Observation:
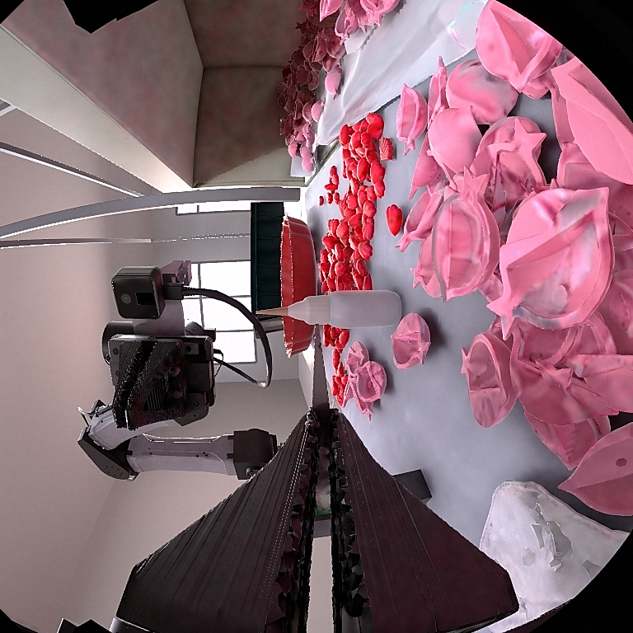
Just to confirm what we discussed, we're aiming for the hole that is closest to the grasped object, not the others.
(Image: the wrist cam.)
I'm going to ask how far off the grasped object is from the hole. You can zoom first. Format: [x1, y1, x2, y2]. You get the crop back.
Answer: [260, 440, 360, 540]
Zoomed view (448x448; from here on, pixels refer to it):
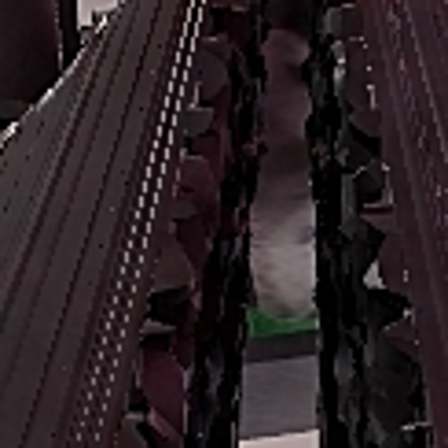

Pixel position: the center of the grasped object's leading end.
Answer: [295, 313]

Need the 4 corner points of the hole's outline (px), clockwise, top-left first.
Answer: [250, 310], [335, 299], [340, 324], [255, 335]

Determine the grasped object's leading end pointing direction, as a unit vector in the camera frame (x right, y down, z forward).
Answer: [0.04, 0.86, 0.51]

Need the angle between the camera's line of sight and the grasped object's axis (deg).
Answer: 22

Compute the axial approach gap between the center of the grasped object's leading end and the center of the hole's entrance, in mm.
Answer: 2

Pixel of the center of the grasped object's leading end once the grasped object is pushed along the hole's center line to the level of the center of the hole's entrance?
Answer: [294, 317]

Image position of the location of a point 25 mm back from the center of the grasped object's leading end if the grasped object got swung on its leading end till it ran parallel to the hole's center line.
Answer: [317, 238]

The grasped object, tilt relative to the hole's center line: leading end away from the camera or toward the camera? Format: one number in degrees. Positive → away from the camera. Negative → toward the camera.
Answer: 0

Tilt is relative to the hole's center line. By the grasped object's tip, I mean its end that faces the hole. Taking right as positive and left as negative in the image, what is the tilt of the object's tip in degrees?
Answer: 7°

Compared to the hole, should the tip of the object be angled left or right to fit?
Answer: Left.

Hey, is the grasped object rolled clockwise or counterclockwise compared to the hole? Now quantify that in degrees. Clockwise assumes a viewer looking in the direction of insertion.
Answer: 9° clockwise

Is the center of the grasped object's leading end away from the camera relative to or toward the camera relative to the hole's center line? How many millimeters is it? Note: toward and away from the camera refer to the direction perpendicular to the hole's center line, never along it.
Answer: 0 mm
